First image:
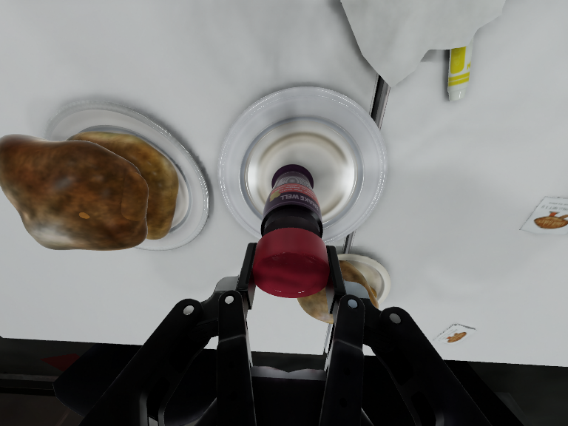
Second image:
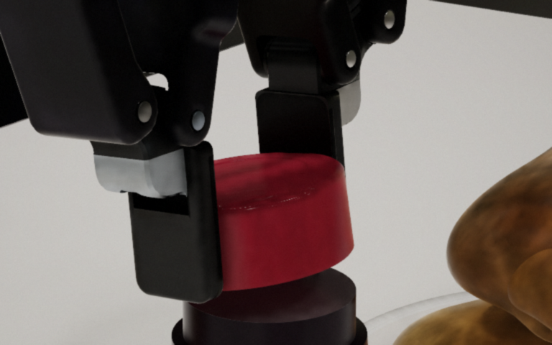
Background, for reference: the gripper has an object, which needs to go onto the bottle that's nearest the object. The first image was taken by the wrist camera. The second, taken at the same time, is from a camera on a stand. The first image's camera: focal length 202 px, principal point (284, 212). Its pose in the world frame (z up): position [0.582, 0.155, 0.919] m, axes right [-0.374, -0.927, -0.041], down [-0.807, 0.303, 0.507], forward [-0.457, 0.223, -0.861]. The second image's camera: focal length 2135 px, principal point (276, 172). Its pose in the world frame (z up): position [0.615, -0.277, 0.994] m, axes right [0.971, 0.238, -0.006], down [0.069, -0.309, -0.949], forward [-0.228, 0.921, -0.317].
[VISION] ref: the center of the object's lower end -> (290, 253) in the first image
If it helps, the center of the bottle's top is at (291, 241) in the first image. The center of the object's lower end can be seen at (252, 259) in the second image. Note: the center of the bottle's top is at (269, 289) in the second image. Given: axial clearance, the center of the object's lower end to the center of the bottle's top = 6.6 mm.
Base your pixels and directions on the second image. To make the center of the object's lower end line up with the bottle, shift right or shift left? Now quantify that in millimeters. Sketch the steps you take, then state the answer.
Leading end at (252, 259), bottle at (269, 289)
Gap along the axis ≈ 6.6 mm
Pushed straight on, it lands at (252, 284)
Its miss has a component of 16.2 px left
Scale that way ≈ 4.13 px/mm
Offset = 16.2 / 4.13 = 3.9 mm
=> 3.9 mm right

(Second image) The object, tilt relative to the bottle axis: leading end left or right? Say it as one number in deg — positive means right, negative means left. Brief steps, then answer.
Leading end at (252, 259)
20 mm back along its center line: (241, 179)
If it were straight, that would be at (251, 180)
The difference has a component of 10.6 px left
At about 4.18 px/mm, that's 10.6 / 4.18 = 2.5 mm
Its tail end leans asin(2.5 / 20) = 7° that way, so its leading end points right
=> +7

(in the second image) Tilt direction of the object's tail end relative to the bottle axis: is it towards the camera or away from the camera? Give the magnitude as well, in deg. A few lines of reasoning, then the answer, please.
If it were straight, the object would be seen about 69° from end-on
It's seen about 74° from end-on
Its tail end leans 74 - 69 = 5° away from the camera, so its leading end points towards the camera
=> 5 degrees away

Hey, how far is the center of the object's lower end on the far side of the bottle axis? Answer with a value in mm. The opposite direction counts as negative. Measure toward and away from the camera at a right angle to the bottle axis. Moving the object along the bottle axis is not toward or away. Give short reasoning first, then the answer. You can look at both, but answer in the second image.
The second image: leading end at (252, 259), bottle at (269, 289)
The first image: leading end at (290, 253), bottle at (291, 241)
Let g be the gap along the axis, d the offset away from the second image's camera, and s the offset to the right in the second image
s ≈ -3.9 mm
In the second image it looks 7.3 mm out along the axis: 0.93 g + 0.37 d = 7.3
In the first image it looks -0.3 mm across the axis (right is positive): -0.81 d - 0.59 s = -0.3
Solving: g = 6.6 mm, d = 3.2 mm
=> +3.2
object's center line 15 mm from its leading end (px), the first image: (290, 271)
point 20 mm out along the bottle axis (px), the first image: (291, 261)
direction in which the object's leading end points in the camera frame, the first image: [0.03, -0.63, 0.78]
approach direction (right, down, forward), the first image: [0.04, -0.51, 0.86]
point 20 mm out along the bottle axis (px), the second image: (268, 211)
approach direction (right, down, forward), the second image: [0.01, 0.95, 0.32]
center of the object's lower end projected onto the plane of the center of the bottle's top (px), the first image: (291, 246)
